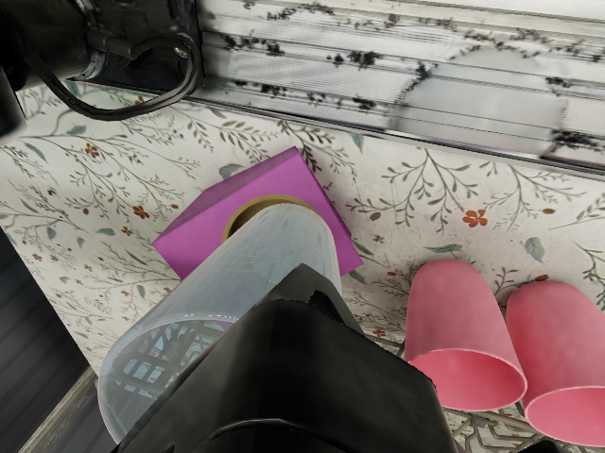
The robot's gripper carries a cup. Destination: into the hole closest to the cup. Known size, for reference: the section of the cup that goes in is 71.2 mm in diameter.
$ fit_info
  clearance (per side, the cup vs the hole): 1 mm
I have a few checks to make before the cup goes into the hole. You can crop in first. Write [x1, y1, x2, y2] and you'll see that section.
[180, 110, 370, 300]
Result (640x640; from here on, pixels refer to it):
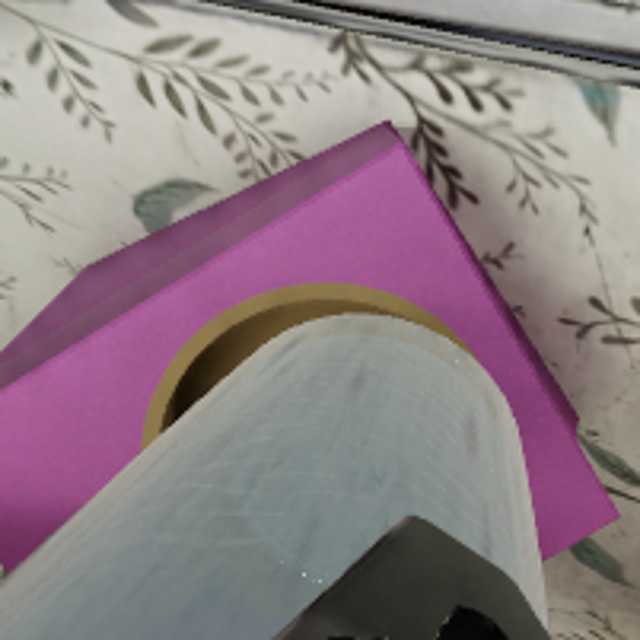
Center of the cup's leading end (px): [367, 461]
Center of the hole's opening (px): [326, 460]
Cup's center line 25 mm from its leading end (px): [348, 513]
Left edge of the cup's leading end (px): [217, 470]
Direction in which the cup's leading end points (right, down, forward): [0.10, -0.34, 0.93]
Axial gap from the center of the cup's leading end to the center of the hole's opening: 8.2 mm
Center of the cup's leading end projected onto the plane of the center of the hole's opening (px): [364, 447]

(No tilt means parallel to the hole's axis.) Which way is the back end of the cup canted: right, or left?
It's canted left.

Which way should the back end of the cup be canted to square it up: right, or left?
It should be canted right.

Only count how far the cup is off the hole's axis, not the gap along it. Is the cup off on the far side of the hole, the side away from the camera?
No
